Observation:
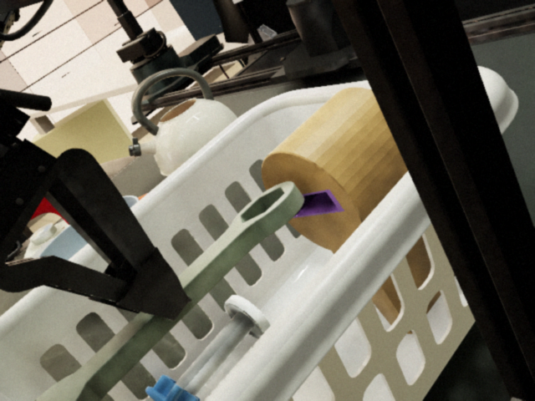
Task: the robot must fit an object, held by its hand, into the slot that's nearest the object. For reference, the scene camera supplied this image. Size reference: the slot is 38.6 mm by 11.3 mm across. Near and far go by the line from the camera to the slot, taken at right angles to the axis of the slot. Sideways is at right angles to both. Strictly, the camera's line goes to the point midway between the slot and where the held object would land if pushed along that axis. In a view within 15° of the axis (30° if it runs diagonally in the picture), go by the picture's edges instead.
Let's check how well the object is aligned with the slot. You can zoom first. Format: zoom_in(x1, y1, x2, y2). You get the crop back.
zoom_in(90, 90, 400, 400)
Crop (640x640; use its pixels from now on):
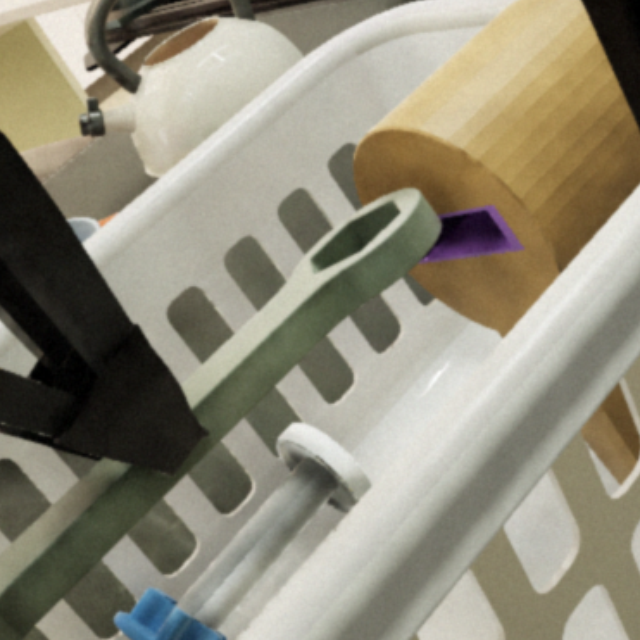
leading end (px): (415, 203)
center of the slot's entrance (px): (453, 236)
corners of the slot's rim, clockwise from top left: (398, 226), (486, 209), (513, 247), (423, 259)
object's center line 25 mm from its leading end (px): (347, 269)
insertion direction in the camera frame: [0.65, -0.62, 0.44]
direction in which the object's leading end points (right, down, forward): [0.65, -0.62, 0.44]
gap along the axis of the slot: 2.8 mm
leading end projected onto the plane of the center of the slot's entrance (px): (423, 196)
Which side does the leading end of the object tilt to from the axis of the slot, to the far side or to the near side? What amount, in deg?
0°
